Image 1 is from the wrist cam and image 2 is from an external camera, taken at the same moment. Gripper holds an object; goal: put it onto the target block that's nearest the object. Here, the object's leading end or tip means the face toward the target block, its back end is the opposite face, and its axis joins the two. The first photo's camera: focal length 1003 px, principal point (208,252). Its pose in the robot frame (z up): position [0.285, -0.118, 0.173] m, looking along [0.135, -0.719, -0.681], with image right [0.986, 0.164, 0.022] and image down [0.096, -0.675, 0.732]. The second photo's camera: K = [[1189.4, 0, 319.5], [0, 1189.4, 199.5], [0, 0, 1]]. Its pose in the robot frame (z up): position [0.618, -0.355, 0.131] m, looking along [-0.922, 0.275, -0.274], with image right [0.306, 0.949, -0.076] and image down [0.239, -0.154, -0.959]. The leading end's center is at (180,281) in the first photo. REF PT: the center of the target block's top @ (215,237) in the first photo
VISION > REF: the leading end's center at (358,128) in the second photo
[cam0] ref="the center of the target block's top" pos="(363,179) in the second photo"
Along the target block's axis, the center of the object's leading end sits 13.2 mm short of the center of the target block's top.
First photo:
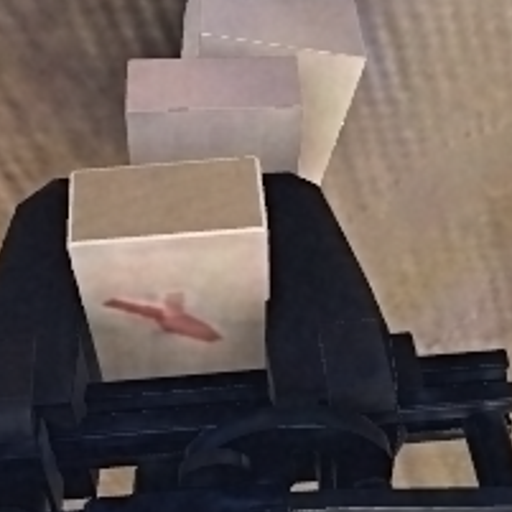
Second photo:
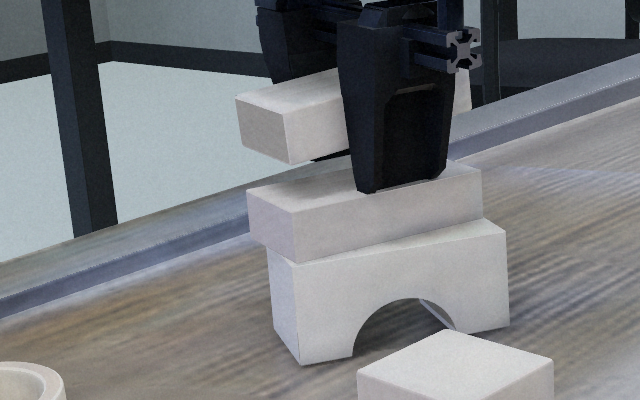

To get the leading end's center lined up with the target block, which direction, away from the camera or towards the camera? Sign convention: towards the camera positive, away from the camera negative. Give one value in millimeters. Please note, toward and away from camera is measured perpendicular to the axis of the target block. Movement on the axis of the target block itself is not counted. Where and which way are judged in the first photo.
-3
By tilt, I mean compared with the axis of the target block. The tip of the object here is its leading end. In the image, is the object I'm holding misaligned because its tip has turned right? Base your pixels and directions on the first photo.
No
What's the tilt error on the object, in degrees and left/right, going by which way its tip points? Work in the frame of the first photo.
1.9° left
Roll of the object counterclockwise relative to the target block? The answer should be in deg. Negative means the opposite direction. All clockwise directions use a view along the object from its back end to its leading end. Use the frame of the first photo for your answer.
+2.7
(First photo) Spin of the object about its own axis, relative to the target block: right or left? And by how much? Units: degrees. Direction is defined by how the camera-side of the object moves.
2.7° left
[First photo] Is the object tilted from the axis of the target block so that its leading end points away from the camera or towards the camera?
towards
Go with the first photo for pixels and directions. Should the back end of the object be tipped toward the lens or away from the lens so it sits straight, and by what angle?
Toward the lens, 4.4°
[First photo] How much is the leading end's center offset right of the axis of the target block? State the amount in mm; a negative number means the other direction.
-6
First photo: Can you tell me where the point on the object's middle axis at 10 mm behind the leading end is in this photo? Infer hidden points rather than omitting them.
(182,328)
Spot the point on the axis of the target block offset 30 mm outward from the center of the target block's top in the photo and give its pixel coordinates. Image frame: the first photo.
(220,368)
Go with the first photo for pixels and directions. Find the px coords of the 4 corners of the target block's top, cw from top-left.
(122,110), (305,105), (288,336), (144,340)
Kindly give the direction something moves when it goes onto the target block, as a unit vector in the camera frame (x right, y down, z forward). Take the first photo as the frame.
[-0.02, -0.73, 0.68]
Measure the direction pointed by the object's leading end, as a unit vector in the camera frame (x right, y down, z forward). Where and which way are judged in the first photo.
[-0.06, -0.78, 0.62]
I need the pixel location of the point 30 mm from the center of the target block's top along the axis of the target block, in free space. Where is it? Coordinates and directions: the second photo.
(356,74)
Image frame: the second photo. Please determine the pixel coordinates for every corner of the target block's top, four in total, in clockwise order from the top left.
(243,189), (425,151), (483,169), (291,212)
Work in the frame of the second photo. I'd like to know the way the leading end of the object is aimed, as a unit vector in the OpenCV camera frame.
[0.13, 0.93, 0.33]
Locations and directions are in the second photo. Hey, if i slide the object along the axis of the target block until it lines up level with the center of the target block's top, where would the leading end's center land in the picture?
(361,173)
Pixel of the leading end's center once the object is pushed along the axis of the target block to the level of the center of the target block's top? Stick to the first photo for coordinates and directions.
(180,227)
